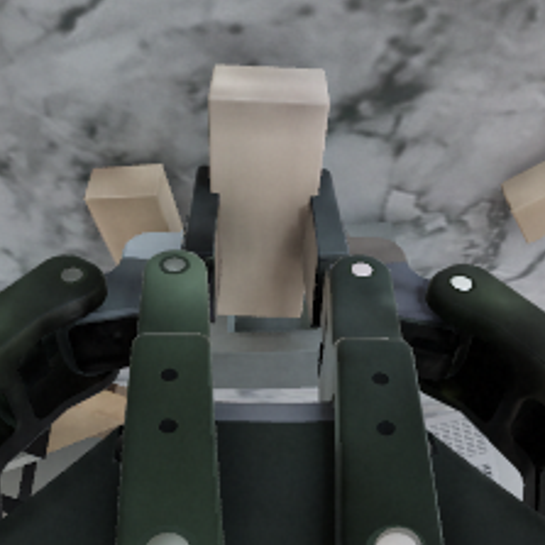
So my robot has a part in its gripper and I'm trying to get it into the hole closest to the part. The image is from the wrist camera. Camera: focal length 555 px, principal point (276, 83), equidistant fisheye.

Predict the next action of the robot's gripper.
Swing the part's tail end 8° left and 4° to the near side, pivoting on its leading end. Move the part 4 mm right and 6 mm to the far side. Then guide it straight in.
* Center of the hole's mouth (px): (272, 307)
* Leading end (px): (258, 298)
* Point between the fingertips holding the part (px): (261, 198)
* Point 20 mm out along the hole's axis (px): (267, 273)
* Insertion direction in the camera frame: [0.08, 0.81, 0.58]
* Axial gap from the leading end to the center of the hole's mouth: 16 mm
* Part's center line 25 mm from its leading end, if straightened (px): (248, 249)
